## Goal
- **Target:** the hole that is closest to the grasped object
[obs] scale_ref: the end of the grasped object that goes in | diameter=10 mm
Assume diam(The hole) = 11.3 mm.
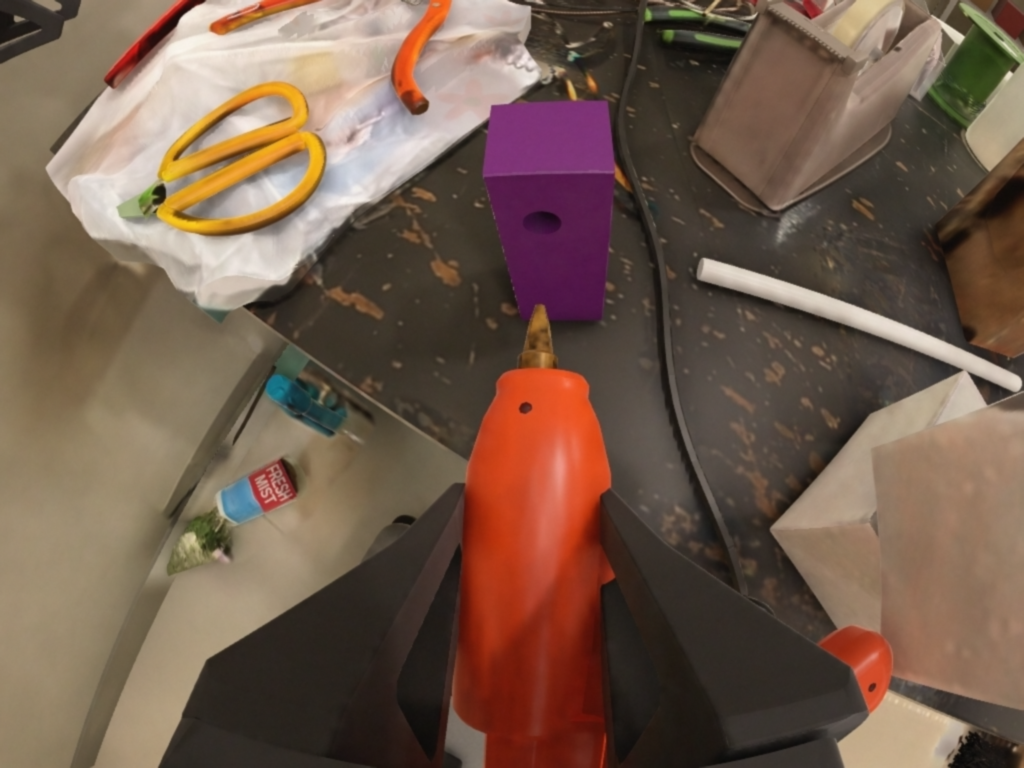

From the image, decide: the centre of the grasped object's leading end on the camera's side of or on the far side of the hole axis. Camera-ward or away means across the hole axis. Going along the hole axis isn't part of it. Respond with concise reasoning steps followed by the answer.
Leading end at [539, 305], hole at [542, 223]
Gap along the axis ≈ 28.5 mm
Pushed straight in, it lands at [542, 218]
Its miss has a component of 5.1 px towards the camera
Scale that way ≈ 2.06 px/mm
Offset = 5.1 / 2.06 = 2.5 mm
=> Camera's side
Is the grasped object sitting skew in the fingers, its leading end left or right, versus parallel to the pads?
Right
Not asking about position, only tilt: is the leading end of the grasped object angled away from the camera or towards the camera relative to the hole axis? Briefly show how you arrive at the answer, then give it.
If it were straight, the grasped object would be seen about 63° from end-on
It's seen about 68° from end-on
Its tail end leans 68 - 63 = 5° away from the camera, so its leading end points towards the camera
=> Towards
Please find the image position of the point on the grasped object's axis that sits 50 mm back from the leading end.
[530, 504]
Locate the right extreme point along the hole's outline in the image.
[561, 223]
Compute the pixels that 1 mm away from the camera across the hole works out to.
2.0
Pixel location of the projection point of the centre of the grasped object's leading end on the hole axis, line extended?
[539, 310]
